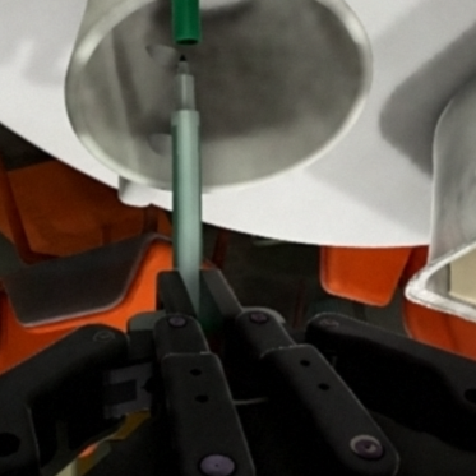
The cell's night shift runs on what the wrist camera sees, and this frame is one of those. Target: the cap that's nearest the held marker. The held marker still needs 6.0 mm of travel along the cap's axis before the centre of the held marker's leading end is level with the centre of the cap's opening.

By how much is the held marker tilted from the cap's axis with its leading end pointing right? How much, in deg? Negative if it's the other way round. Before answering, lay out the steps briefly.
Leading end at (182, 54)
50 mm back along its center line: (186, 195)
If it were straight, that would be at (185, 195)
The difference has a component of 1.3 px right
At about 2.91 px/mm, that's 1.3 / 2.91 = 0.4 mm
Its tail end leans asin(0.4 / 50) = 0° that way
Final answer: 0
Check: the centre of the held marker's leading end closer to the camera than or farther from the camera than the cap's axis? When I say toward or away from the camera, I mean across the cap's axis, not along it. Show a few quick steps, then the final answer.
Leading end at (182, 54), cap at (187, 41)
Gap along the axis ≈ 6.0 mm
Pushed straight in, it lands at (182, 39)
Its miss has a component of 3.1 px closer to the camera
Scale that way ≈ 0.88 px/mm
Offset = 3.1 / 0.88 = 3.5 mm
Final answer: closer
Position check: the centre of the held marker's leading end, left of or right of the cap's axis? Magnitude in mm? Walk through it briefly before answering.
Leading end at (182, 54), cap at (187, 41)
Gap along the axis ≈ 6.0 mm
Pushed straight in, it lands at (182, 39)
Its miss has a component of 5.3 px left
Scale that way ≈ 2.75 px/mm
Offset = 5.3 / 2.75 = 1.9 mm
Final answer: 1.9 mm left
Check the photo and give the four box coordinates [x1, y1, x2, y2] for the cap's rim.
[177, 38, 197, 45]
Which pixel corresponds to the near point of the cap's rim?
(187, 38)
